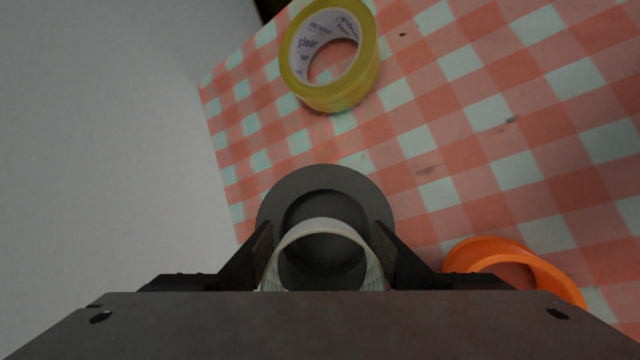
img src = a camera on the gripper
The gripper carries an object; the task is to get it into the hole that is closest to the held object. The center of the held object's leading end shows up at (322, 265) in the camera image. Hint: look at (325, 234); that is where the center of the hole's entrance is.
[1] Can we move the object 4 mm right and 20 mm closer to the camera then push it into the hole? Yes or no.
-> No. Tilt the object's back end 6 degrees farther from the camera, pivoting on its leading end. Then make that move, and guide it straight in.

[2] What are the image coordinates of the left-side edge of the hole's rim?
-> (279, 236)

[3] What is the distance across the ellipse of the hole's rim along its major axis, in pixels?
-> 92

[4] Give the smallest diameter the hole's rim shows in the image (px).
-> 89

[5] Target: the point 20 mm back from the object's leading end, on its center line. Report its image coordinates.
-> (322, 275)

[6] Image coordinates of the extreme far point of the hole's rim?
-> (327, 278)

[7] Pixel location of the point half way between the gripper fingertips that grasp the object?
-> (322, 236)

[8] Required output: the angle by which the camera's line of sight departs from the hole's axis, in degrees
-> 19

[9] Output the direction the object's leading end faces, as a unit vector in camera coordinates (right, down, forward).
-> [-0.01, 0.02, 1.00]

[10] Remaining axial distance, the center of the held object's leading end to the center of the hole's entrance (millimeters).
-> Unclear at this size: roughly 0 to 20 mm. A closer look would settle it.

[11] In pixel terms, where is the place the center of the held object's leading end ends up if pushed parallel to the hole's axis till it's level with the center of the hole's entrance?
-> (321, 256)
